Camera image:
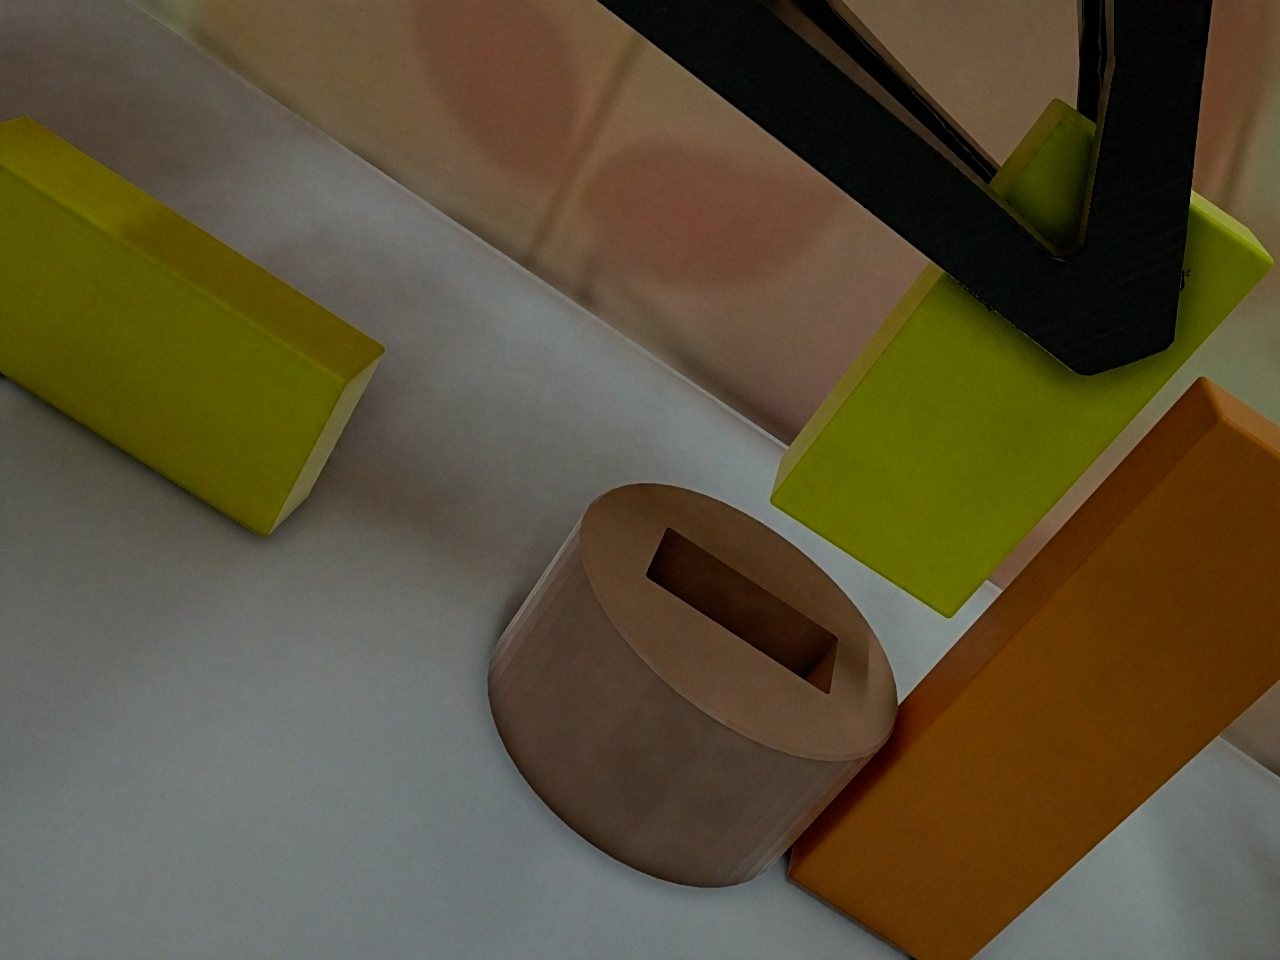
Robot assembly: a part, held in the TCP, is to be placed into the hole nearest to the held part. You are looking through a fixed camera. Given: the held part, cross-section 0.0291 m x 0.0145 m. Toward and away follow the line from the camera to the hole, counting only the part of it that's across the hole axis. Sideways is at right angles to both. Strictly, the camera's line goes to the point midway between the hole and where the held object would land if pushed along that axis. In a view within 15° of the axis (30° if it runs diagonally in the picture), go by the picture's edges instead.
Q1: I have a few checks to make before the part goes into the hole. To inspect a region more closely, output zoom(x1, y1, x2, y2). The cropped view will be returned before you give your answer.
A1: zoom(490, 290, 1110, 910)
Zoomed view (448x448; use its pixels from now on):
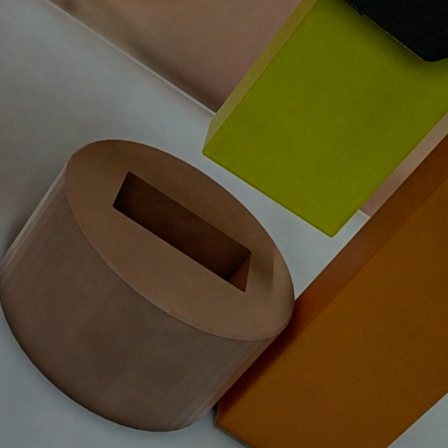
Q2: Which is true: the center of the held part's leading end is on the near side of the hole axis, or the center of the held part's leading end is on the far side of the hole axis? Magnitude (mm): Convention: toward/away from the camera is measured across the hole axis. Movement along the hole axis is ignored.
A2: 4 mm to the far side
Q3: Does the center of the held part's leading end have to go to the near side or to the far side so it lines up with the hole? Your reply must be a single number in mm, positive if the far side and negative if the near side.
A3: -4
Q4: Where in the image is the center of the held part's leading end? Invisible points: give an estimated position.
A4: (268, 179)
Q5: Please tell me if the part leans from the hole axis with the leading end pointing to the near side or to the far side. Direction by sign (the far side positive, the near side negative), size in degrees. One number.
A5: 1
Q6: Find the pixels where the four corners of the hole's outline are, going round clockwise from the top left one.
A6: (128, 170), (251, 251), (245, 293), (111, 206)
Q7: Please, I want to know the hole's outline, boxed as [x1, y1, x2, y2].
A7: [111, 170, 251, 293]
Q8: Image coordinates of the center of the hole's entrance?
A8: (184, 229)
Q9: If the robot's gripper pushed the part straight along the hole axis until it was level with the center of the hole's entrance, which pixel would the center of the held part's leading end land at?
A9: (215, 243)
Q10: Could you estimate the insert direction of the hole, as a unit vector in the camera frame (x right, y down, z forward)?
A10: [-0.50, 0.73, 0.46]
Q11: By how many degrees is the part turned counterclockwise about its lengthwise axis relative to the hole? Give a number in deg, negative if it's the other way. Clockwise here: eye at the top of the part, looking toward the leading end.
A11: 1
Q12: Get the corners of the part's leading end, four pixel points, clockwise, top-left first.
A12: (209, 121), (331, 201), (332, 240), (200, 154)
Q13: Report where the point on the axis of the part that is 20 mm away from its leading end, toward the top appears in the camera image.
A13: (334, 100)
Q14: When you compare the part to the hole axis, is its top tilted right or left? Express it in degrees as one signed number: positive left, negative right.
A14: 0
